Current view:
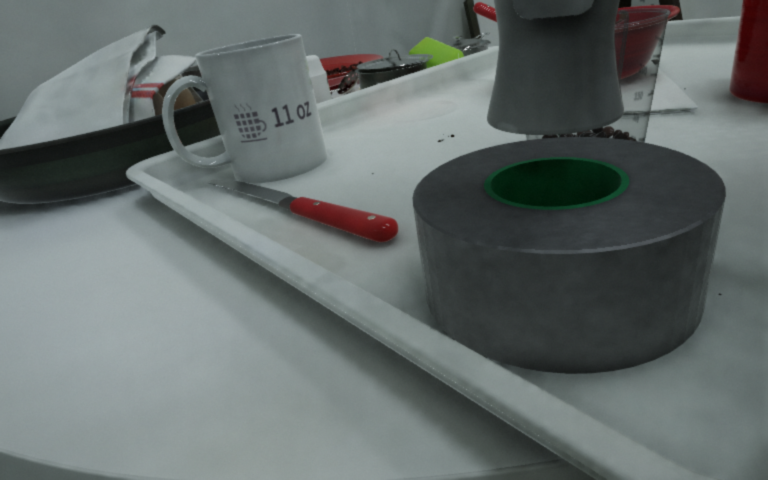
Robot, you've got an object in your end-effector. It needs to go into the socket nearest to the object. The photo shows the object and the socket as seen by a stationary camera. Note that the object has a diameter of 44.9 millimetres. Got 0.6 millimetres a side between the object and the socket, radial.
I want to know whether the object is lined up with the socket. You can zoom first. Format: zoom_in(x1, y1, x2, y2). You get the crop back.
zoom_in(320, 0, 610, 290)
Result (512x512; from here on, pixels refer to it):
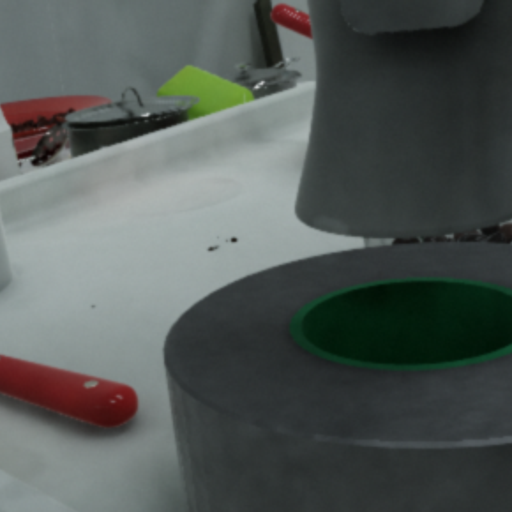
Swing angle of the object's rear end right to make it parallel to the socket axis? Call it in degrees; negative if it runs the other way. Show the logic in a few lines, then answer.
Lower end at (410, 204)
20 mm back along its center line: (413, 98)
If it were straight, that would be at (410, 98)
The difference has a component of 2.4 px right
At about 5.68 px/mm, that's 2.4 / 5.68 = 0.4 mm
Its rear end leans asin(0.4 / 20) = 1° that way, so its lower end points left
Answer: -1
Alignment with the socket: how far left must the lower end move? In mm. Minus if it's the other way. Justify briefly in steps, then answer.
Lower end at (410, 204), socket at (411, 318)
Gap along the axis ≈ 24.6 mm
Pushed straight in, it lands at (409, 319)
Its miss has a component of 2.3 px left
Scale that way ≈ 4.99 px/mm
Offset = 2.3 / 4.99 = 0.5 mm
Answer: -0.5
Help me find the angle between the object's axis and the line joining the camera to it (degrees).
75 degrees
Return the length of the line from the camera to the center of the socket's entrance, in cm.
19.2 cm
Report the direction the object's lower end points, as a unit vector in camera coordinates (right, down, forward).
[0.14, 0.87, 0.47]
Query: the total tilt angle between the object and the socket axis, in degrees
1 degree
